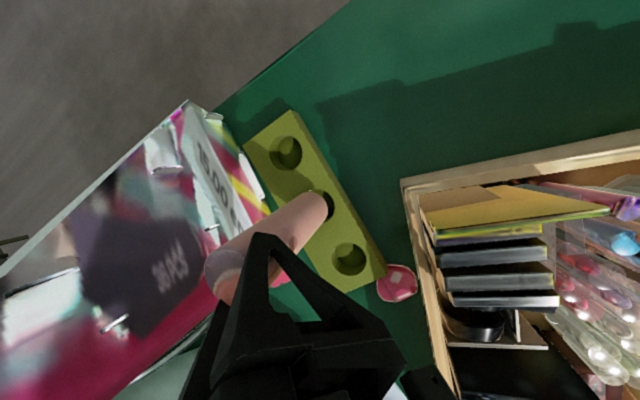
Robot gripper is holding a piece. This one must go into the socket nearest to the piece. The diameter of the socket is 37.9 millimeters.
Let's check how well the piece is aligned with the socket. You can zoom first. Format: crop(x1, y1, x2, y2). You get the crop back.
crop(260, 160, 360, 260)
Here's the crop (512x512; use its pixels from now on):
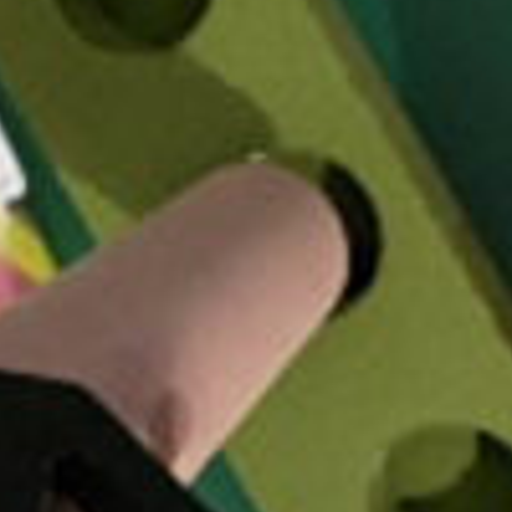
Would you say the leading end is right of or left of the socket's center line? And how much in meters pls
0.0013 m left
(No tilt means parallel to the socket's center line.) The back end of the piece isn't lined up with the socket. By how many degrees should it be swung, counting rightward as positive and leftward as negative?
+2°
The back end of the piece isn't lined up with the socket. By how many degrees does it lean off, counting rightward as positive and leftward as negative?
-2°
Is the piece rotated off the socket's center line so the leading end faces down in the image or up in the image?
up
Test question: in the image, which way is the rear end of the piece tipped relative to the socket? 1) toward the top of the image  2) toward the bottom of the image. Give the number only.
2
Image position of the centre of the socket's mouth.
[292, 238]
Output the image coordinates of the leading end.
[261, 250]
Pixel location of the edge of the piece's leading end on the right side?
[349, 256]
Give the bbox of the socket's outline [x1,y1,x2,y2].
[207, 149, 381, 326]
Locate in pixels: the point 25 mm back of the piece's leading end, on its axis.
[215, 290]
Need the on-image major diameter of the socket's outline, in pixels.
183
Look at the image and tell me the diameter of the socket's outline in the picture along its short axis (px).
170
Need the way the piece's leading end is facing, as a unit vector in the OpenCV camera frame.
[0.29, -0.26, 0.92]
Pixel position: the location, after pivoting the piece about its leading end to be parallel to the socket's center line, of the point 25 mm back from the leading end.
[219, 280]
